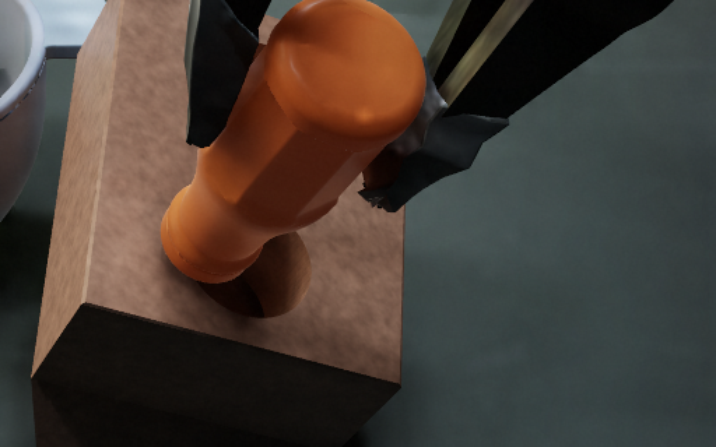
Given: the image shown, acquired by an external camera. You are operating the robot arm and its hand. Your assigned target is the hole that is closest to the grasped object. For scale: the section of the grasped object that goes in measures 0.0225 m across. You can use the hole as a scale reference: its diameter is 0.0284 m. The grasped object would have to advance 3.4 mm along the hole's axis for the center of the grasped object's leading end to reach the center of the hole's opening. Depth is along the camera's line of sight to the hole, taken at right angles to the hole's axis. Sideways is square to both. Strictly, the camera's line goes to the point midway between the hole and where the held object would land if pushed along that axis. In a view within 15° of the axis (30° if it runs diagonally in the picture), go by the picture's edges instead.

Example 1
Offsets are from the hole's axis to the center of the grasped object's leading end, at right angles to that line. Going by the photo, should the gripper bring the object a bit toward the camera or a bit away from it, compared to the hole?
A bit away from the camera, 5.7 mm.

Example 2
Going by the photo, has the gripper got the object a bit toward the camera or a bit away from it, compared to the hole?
A bit toward the camera, 5.7 mm.

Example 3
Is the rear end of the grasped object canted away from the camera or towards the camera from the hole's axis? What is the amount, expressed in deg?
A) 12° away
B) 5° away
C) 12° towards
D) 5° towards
D

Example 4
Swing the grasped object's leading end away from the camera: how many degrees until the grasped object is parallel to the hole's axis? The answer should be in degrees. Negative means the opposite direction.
-5

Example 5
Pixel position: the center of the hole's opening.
(249, 257)

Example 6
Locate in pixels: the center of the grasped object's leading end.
(205, 240)

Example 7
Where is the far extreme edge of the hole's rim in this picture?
(280, 215)

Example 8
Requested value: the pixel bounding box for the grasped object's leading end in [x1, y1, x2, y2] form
[159, 196, 251, 285]

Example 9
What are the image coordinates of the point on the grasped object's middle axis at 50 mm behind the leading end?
(299, 128)

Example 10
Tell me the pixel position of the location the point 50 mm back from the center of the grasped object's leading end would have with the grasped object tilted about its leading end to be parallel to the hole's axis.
(303, 107)

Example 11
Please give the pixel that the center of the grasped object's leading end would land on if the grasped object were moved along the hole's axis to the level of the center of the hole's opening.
(199, 248)

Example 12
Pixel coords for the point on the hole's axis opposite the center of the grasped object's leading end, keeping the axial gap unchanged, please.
(255, 250)
